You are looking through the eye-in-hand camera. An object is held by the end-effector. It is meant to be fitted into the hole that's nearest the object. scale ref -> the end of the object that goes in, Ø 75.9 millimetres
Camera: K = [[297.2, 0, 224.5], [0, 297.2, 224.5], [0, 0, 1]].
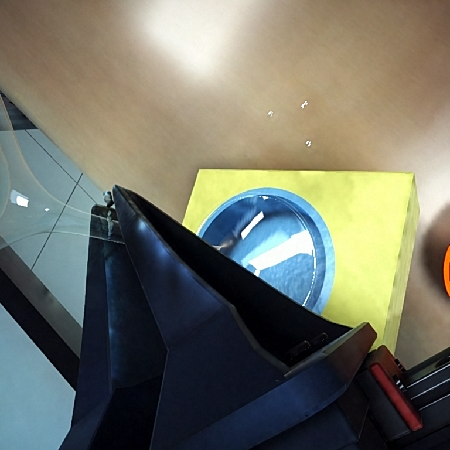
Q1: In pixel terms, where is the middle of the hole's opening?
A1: (250, 264)
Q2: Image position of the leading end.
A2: (245, 262)
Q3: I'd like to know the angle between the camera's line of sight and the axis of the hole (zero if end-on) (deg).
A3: 32
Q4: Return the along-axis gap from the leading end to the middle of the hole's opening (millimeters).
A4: 4.5
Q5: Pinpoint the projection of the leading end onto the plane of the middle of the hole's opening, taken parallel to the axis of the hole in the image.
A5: (249, 264)
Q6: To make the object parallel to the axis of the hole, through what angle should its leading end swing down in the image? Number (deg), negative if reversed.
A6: 4
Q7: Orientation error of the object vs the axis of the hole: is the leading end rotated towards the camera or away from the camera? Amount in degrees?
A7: 3° away
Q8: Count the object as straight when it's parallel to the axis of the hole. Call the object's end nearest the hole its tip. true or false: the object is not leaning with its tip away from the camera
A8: false
